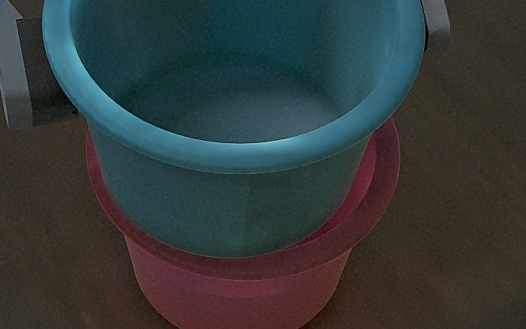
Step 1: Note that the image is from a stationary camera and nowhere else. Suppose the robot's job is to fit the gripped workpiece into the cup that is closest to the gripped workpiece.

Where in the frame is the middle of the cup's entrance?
[243, 141]
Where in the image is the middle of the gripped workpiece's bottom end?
[228, 153]
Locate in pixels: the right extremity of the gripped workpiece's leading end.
[355, 160]
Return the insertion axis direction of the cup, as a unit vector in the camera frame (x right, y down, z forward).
[-0.05, 0.57, 0.82]
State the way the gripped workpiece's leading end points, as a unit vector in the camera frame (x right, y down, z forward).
[-0.06, 0.57, 0.82]
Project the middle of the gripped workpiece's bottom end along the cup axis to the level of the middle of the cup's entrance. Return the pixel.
[227, 160]
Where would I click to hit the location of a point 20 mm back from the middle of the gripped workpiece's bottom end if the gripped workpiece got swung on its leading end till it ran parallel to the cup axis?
[230, 96]
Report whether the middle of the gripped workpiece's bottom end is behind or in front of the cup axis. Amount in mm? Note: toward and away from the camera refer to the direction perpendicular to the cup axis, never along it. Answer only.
in front, 5.4 mm
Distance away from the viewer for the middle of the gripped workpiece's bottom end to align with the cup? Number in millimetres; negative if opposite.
+5.4
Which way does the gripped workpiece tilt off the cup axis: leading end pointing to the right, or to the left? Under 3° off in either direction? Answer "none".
none
